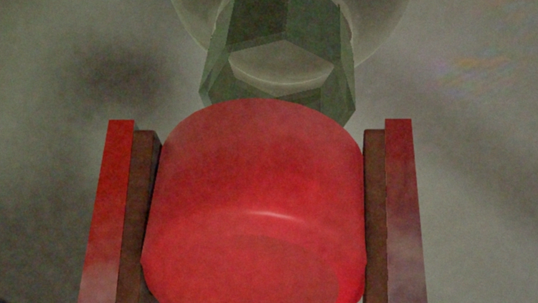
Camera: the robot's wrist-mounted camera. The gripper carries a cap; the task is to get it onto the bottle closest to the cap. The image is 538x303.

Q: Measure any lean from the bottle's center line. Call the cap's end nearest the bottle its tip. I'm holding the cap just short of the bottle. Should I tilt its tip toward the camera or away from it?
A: Away from the camera.

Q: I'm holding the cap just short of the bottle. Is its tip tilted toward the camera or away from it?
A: Toward the camera.

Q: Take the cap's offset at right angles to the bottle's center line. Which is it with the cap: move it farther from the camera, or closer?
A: Move it closer to the camera, 3.0 mm.

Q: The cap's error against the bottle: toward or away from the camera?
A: Away

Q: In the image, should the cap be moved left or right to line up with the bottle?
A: Right

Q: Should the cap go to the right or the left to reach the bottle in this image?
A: The right

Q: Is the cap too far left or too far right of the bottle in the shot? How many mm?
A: Left, 1.2 mm
